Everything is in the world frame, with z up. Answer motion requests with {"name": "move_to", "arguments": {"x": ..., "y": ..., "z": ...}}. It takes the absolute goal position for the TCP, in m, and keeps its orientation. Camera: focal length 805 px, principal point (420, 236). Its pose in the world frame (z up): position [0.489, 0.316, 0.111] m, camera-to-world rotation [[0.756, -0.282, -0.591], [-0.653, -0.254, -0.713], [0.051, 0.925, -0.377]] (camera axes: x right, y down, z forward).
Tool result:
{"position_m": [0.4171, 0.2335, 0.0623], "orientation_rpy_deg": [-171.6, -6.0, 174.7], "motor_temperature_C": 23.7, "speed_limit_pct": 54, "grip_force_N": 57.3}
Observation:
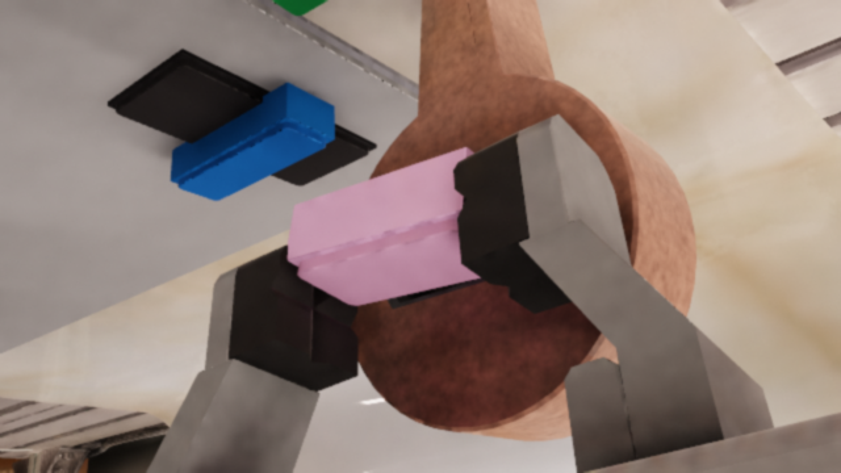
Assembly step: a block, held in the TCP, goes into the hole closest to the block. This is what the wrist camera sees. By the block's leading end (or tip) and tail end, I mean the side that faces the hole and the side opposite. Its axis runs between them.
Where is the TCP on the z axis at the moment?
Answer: 0.0623 m
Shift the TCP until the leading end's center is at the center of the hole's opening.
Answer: {"name": "move_to", "arguments": {"x": 0.4167, "y": 0.2243, "z": 0.0573}}
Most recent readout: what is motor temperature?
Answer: 23.7 C
